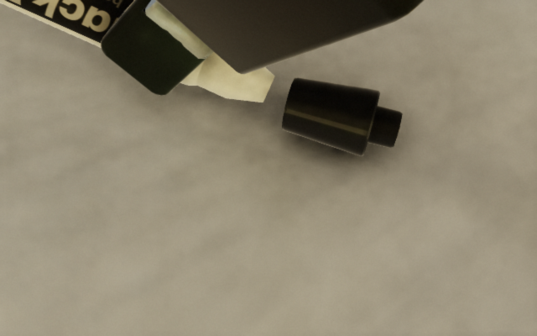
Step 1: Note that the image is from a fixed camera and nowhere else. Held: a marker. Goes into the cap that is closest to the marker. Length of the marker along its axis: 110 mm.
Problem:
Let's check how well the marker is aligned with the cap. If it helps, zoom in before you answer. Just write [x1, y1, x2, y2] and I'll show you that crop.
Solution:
[160, 30, 330, 200]
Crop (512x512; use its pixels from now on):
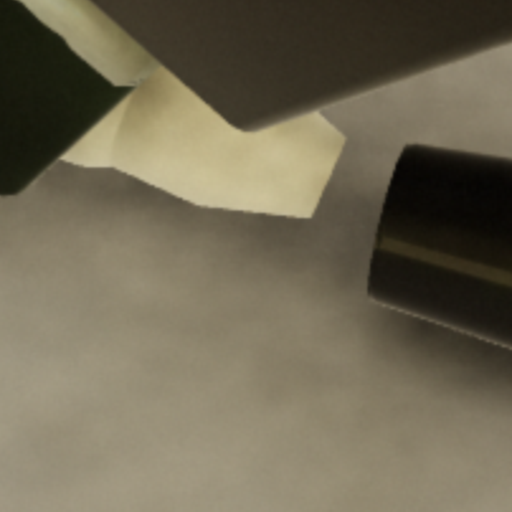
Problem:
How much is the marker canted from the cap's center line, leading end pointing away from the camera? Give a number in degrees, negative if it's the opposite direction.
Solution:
9
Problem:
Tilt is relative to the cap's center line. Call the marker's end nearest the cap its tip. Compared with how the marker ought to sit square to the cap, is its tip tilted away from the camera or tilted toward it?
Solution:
Away from the camera
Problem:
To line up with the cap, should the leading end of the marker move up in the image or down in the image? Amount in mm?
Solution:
2.5 mm down
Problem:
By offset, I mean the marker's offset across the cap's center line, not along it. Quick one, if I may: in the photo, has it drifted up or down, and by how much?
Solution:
Up, 2.5 mm
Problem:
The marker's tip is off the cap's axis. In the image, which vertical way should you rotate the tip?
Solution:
Up
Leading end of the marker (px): (328, 178)
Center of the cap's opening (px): (392, 222)
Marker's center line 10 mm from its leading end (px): (229, 133)
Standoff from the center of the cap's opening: 6.8 mm
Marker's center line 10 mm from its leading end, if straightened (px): (225, 153)
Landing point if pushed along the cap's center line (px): (399, 196)
